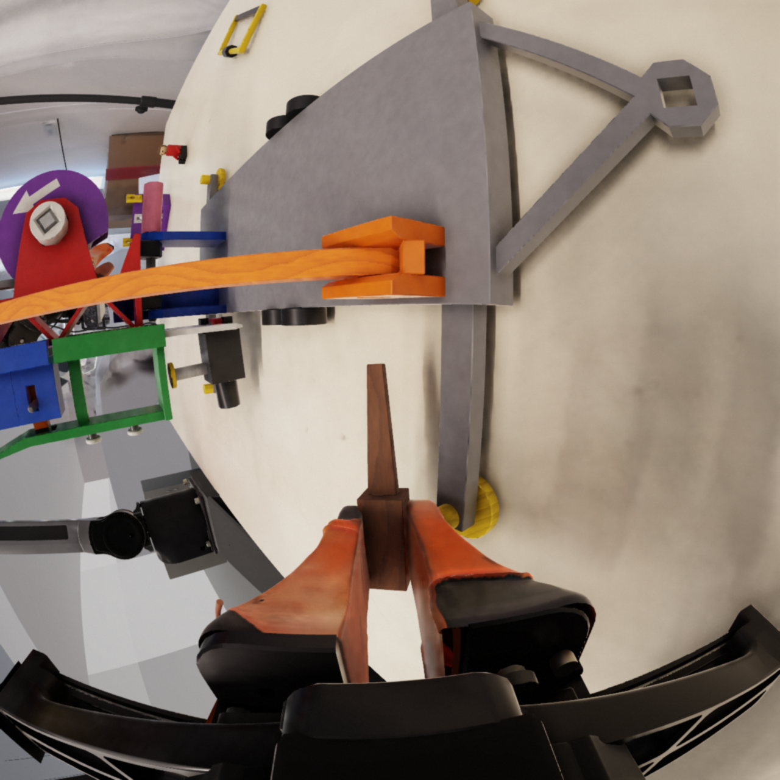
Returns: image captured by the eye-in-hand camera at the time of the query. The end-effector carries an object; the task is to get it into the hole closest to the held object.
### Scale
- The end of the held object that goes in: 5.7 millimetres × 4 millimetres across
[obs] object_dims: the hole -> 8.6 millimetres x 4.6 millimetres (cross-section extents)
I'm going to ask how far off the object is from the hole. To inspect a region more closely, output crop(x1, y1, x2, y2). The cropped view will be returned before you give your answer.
crop(260, 240, 470, 450)
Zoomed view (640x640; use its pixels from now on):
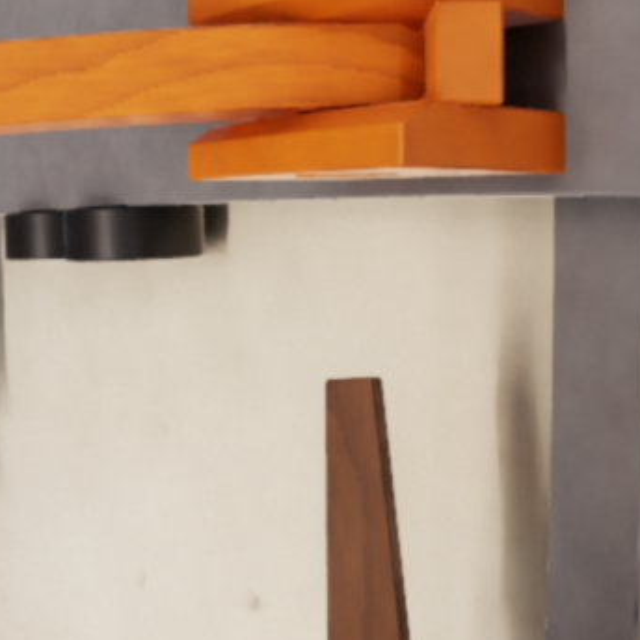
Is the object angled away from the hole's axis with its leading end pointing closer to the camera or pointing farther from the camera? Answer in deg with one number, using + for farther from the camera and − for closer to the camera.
10
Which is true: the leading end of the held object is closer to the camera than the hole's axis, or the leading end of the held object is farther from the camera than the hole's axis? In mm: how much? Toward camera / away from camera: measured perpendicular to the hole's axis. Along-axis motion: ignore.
Unclear from this view: probably between 7.0 mm closer and 17.0 mm farther. A closer look or another angle would help.
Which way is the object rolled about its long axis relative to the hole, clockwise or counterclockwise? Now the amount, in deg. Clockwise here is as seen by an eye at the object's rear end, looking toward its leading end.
Counterclockwise, 15°
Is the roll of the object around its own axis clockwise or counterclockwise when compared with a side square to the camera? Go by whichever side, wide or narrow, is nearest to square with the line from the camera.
Counterclockwise
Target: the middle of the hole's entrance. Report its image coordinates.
(345, 174)
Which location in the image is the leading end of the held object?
(353, 378)
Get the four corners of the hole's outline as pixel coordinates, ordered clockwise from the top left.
(298, 174), (392, 171), (390, 173), (300, 176)
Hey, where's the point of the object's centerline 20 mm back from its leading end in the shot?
(365, 580)
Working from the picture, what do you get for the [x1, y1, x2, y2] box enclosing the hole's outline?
[298, 171, 392, 176]
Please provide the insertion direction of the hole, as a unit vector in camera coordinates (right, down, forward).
[-0.03, -0.98, -0.21]
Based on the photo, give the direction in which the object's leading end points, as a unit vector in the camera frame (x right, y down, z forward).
[-0.05, -1.00, -0.04]
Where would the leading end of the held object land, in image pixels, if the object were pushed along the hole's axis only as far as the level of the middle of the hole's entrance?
(347, 174)
